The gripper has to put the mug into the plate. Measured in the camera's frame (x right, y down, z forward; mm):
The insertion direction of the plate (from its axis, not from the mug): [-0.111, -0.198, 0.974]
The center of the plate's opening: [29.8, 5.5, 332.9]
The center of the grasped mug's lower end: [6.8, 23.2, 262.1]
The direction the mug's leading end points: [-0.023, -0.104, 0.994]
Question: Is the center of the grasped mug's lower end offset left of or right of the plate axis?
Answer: Left
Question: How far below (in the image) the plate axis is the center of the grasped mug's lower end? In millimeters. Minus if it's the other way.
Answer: 3
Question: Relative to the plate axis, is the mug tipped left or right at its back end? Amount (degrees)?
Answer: 5° left
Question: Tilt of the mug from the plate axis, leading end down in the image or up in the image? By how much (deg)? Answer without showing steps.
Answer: 5° down
